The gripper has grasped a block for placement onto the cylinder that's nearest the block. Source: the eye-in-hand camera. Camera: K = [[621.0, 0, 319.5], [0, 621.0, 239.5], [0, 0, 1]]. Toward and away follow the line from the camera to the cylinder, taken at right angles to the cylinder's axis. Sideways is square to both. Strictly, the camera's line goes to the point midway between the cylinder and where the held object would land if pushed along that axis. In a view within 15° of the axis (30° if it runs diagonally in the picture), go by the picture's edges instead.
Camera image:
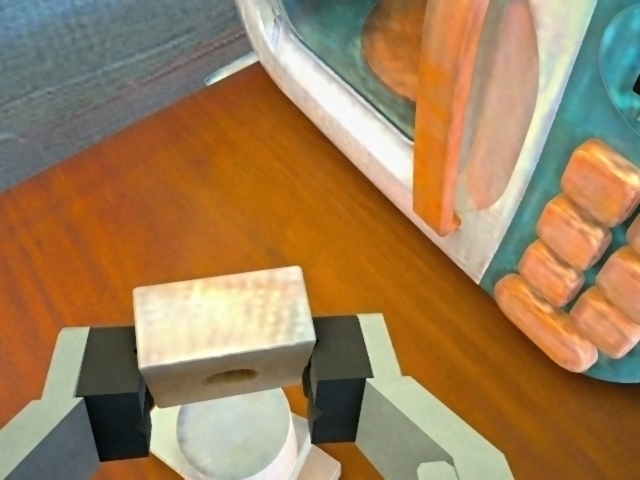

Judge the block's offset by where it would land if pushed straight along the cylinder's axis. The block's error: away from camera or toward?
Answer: Away from the camera.
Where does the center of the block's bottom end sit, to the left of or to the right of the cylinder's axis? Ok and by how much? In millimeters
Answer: Right, 4.1 mm
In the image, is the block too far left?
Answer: No
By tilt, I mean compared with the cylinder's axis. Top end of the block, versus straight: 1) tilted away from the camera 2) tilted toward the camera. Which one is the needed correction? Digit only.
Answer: 1
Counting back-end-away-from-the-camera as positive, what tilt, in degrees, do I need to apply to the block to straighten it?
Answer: 7 degrees
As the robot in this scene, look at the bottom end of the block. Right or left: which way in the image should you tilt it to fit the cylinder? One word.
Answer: right
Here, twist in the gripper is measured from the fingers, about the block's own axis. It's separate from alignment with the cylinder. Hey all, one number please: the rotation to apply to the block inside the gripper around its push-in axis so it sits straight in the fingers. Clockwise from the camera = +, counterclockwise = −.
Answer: 6°
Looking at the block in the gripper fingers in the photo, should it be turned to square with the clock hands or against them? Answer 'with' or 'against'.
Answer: with
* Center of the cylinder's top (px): (233, 421)
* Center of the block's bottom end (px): (226, 363)
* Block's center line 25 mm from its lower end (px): (224, 321)
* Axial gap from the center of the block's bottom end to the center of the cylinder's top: 32.1 mm
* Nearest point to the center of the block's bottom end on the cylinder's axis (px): (211, 378)
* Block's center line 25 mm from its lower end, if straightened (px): (204, 312)
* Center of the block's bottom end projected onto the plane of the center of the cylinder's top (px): (245, 407)
